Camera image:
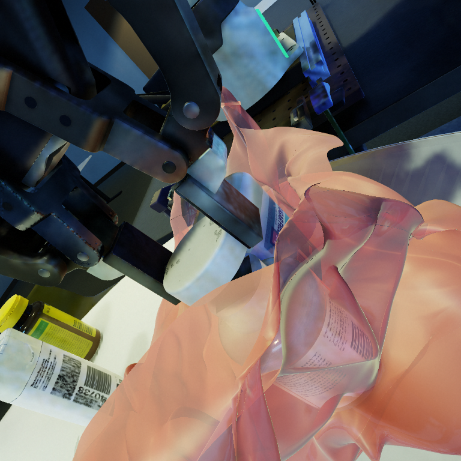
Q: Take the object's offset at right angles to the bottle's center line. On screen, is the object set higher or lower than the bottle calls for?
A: higher

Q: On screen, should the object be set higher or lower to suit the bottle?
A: lower

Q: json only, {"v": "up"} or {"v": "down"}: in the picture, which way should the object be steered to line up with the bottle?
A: {"v": "down"}

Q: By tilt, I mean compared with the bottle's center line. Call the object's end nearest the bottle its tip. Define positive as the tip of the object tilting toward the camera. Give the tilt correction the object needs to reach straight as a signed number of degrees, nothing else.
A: -6.9
